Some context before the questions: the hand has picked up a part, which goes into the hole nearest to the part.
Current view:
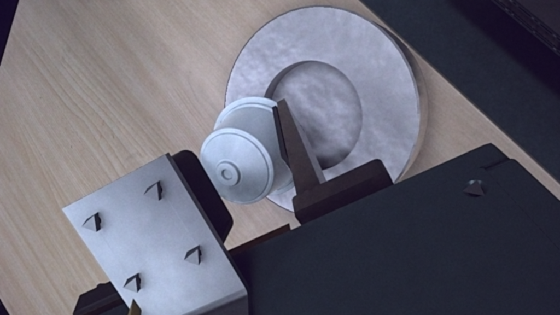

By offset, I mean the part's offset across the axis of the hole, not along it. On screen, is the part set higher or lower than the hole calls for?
lower
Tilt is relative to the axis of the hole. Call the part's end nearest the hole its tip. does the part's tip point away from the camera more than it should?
yes
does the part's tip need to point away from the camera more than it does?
no
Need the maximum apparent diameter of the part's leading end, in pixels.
104 px
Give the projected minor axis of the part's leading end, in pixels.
88 px
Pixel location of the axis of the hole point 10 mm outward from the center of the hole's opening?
(300, 118)
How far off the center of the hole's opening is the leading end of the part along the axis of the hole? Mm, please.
20.4 mm
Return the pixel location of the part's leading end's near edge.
(307, 135)
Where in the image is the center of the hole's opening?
(308, 117)
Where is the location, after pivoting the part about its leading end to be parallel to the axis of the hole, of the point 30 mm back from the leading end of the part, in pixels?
(225, 157)
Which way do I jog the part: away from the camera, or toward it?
toward
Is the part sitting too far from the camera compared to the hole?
Yes
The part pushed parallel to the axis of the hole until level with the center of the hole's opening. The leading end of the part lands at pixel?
(279, 141)
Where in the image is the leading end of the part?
(260, 147)
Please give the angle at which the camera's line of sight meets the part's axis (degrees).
31.7 deg
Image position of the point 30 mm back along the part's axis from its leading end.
(233, 169)
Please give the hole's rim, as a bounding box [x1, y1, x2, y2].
[261, 60, 362, 171]
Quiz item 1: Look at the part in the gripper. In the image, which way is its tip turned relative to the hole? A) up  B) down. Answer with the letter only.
A
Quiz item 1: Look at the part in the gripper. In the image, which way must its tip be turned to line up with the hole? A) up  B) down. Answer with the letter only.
B
